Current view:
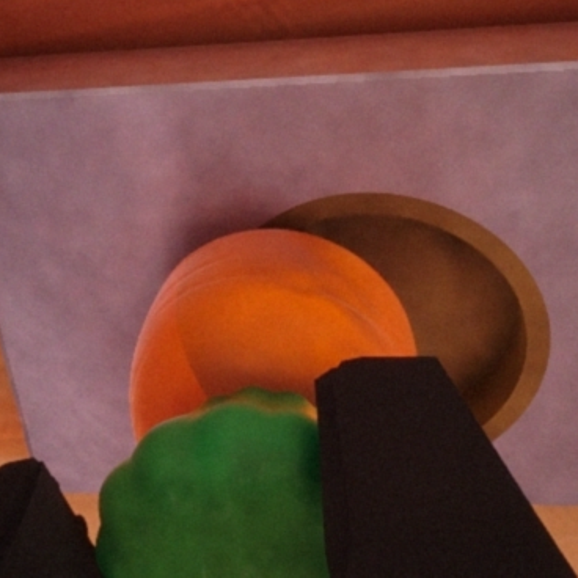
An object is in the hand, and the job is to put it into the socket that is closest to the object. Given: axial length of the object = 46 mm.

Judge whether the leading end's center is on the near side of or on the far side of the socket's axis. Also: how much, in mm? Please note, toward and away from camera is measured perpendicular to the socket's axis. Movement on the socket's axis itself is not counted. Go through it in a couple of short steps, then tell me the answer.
Leading end at [276, 354], socket at [372, 344]
Gap along the axis ≈ 5.7 mm
Pushed straight in, it lands at [280, 330]
Its miss has a component of 5.0 px to the near side
Scale that way ≈ 5.77 px/mm
Offset = 5.0 / 5.77 = 0.9 mm
Answer: 0.9 mm to the near side

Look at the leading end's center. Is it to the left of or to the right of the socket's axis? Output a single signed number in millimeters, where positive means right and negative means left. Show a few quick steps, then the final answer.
Leading end at [276, 354], socket at [372, 344]
Gap along the axis ≈ 5.7 mm
Pushed straight in, it lands at [280, 330]
Its miss has a component of 92.3 px left
Scale that way ≈ 7.03 px/mm
Offset = 92.3 / 7.03 = 13.1 mm
Answer: -13.1

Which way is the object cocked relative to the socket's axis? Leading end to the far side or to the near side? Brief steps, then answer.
If it were straight, the object would be seen about 37° from end-on
It's seen about 28° from end-on
Its rear end leans 37 - 28 = 9° to the near side, so its leading end points to the far side
Answer: Far side

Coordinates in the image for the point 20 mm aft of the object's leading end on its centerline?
[264, 433]

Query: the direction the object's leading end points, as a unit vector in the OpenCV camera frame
[0.12, -0.31, 0.94]

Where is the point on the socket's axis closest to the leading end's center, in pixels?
[371, 369]

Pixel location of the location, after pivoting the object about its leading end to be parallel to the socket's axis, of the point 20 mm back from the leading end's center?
[259, 454]

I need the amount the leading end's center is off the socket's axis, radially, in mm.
13.2
